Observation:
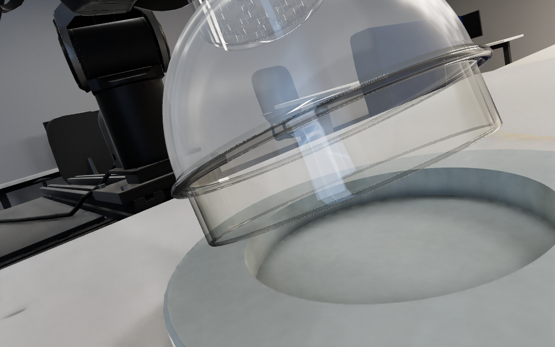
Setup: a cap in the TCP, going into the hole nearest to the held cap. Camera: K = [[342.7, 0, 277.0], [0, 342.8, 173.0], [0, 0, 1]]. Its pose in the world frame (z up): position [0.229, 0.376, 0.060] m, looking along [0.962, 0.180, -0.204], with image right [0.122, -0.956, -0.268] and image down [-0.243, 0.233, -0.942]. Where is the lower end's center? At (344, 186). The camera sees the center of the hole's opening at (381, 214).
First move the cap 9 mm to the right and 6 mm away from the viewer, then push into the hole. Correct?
No. Tilt the cap's rear end 10.4 deg to the right and 12.3 deg toward the viewer, pivoting on its lower end. Then make that move, and slide it straight in.
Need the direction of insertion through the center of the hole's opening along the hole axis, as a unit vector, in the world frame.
[0.00, 0.00, -1.00]
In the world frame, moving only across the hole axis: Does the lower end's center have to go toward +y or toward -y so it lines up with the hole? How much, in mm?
-y, 9 mm
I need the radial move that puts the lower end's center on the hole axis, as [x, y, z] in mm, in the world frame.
[5.4, -8.9, 0.0]
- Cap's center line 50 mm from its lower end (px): (274, 26)
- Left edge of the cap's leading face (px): (221, 236)
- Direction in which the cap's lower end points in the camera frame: [0.39, 0.92, -0.04]
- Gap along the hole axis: 13 mm
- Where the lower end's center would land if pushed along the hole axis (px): (354, 227)
